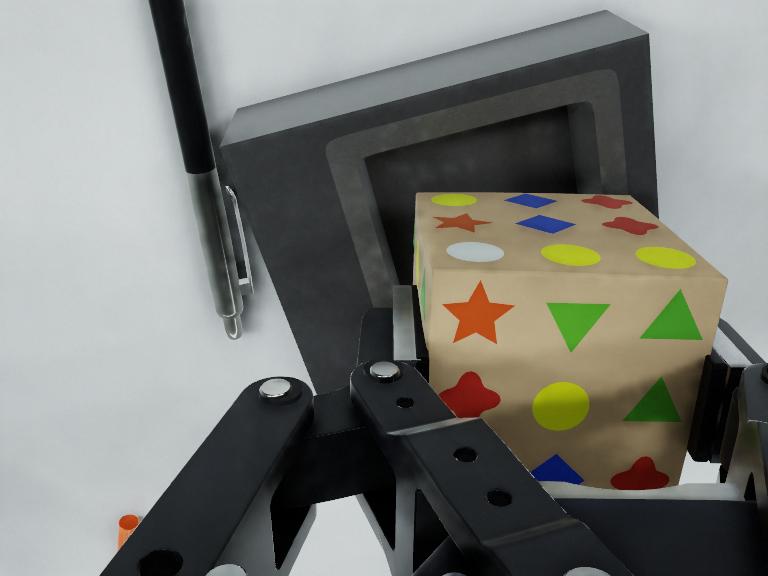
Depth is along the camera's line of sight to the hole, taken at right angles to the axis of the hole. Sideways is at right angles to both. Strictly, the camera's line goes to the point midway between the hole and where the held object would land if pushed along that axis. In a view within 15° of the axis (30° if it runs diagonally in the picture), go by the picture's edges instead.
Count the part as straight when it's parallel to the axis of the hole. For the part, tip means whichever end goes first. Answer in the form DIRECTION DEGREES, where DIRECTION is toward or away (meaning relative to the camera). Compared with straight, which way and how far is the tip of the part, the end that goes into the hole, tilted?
away 8

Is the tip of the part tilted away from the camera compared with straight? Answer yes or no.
yes

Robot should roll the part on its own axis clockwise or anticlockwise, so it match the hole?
anticlockwise

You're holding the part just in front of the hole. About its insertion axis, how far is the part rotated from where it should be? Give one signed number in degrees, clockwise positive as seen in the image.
+15°

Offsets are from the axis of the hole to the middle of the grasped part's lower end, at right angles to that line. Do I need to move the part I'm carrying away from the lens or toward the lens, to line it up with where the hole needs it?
I need to move it toward the lens.
